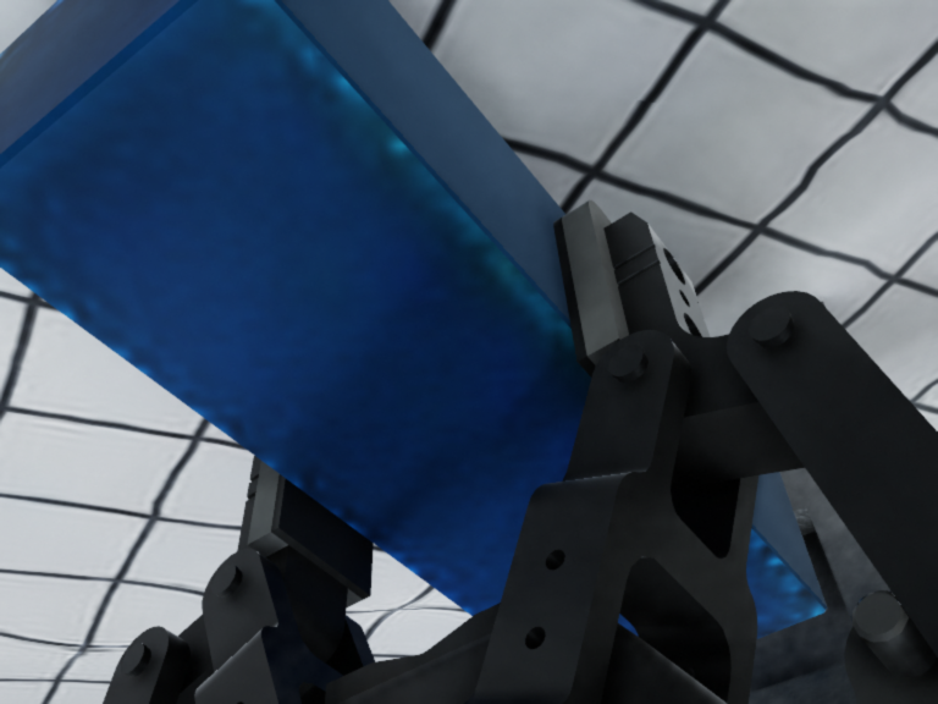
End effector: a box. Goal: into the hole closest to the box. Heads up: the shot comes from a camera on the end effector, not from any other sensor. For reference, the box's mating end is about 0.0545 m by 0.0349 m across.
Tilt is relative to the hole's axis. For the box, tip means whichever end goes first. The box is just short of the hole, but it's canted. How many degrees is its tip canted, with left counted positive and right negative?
-7°
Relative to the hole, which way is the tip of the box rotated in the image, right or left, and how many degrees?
Right, 7 degrees
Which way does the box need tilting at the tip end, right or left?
Left
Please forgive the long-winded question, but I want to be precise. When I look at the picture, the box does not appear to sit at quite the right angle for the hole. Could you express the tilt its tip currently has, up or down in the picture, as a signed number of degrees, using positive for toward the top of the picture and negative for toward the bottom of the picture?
-9°
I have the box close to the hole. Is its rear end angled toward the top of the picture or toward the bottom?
Top
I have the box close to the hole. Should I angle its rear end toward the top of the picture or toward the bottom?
Bottom
